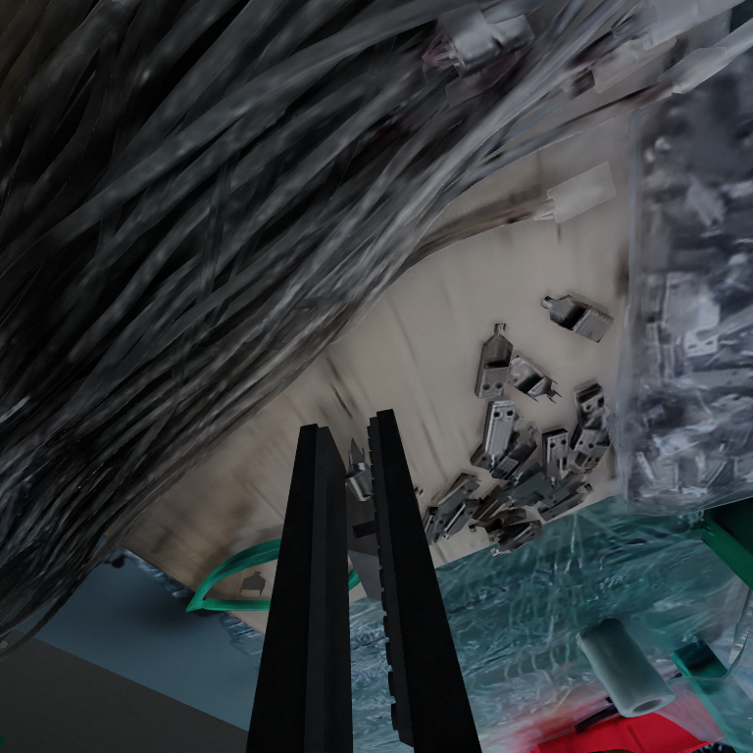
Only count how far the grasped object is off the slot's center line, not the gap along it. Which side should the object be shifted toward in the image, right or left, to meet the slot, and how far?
Left, 5.5 mm

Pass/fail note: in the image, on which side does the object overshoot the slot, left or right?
Right

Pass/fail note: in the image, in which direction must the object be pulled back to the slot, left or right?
Left

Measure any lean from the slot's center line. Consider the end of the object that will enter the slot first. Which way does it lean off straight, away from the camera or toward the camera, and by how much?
Away from the camera, 20°

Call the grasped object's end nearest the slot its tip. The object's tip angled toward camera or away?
away

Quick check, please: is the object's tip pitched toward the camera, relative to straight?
No

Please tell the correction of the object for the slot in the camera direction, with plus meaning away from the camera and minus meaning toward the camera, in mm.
-4.6 mm

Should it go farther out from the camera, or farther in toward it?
Farther in toward the camera, 4.6 mm.

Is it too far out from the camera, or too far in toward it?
Too far out from the camera, 4.6 mm.

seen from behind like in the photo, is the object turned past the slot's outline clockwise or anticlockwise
clockwise

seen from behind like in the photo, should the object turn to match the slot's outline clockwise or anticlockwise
anticlockwise
